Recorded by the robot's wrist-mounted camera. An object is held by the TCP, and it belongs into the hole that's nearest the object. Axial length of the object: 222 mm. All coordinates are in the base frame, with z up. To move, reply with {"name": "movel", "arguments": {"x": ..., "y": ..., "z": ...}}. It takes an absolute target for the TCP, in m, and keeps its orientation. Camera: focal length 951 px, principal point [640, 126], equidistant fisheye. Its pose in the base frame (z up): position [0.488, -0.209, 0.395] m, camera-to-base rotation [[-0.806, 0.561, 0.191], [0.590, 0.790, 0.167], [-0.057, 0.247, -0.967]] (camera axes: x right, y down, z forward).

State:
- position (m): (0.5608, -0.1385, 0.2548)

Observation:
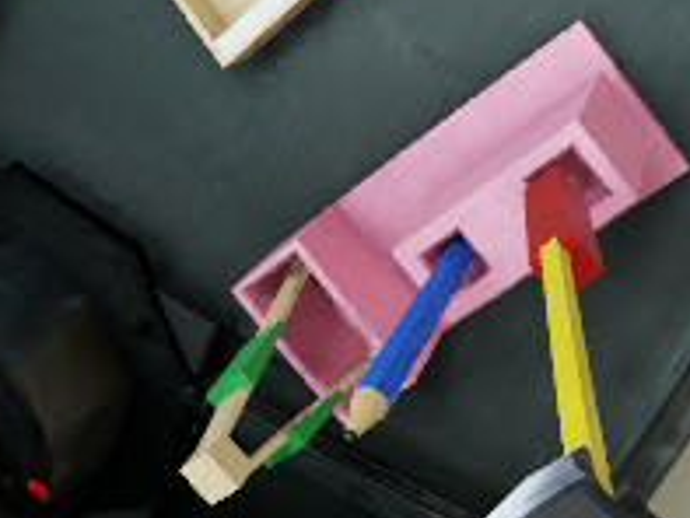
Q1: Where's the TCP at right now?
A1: (0.5608, -0.1385, 0.2548)
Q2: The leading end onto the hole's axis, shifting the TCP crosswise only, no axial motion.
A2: {"name": "movel", "arguments": {"x": 0.5576, "y": -0.1367, "z": 0.2548}}
